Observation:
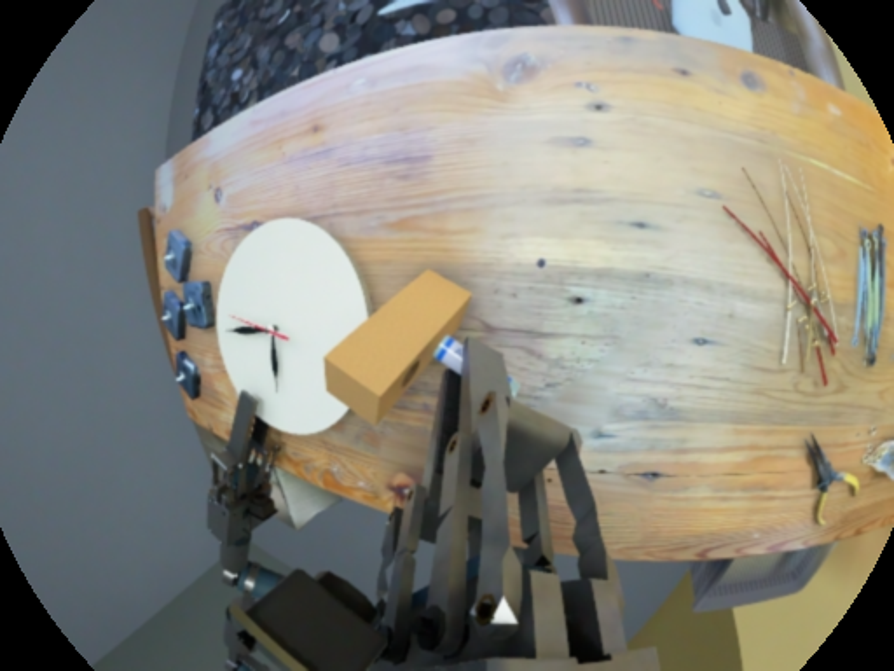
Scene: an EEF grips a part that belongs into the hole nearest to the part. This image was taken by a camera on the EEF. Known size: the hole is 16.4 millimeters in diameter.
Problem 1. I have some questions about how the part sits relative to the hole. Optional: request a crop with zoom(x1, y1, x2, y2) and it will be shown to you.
zoom(320, 240, 500, 420)
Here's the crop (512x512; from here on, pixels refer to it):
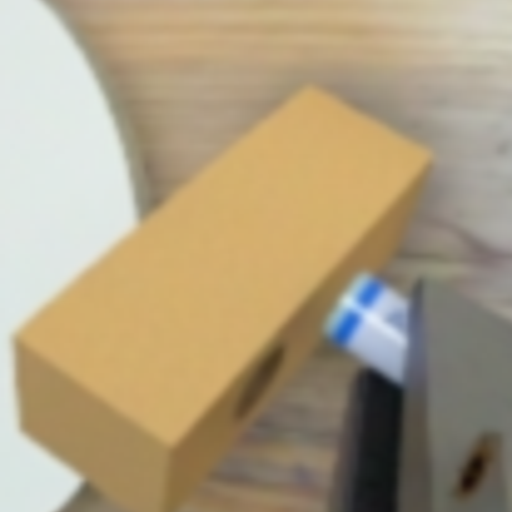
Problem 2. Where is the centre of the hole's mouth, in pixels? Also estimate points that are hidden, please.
[260, 382]
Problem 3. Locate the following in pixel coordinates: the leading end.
[341, 301]
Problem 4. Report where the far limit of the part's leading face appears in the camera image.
[343, 304]
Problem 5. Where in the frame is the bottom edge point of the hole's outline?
[238, 418]
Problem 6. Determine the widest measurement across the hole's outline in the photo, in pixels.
84 px
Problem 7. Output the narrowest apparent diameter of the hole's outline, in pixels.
18 px
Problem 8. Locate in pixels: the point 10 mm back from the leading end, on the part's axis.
[385, 331]
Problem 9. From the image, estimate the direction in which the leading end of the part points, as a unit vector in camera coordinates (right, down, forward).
[-0.83, -0.55, 0.08]
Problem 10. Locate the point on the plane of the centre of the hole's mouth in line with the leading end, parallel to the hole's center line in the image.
[312, 283]
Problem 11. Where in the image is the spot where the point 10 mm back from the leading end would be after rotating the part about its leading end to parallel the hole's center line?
[386, 328]
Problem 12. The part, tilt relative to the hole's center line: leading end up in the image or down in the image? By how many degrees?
Up, 2°
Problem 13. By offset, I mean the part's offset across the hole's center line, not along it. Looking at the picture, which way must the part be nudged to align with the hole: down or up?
Down
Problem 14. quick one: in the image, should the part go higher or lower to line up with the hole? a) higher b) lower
b
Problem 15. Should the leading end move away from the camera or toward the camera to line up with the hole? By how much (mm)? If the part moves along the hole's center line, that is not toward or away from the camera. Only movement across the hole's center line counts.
Can't tell exactly from this view: somewhere between 6.0 mm toward and 13.0 mm away. A closer look or another angle would help.
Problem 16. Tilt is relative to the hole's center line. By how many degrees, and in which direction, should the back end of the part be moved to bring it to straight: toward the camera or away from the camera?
6°, toward the camera
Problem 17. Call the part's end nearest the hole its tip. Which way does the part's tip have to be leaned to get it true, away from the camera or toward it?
Away
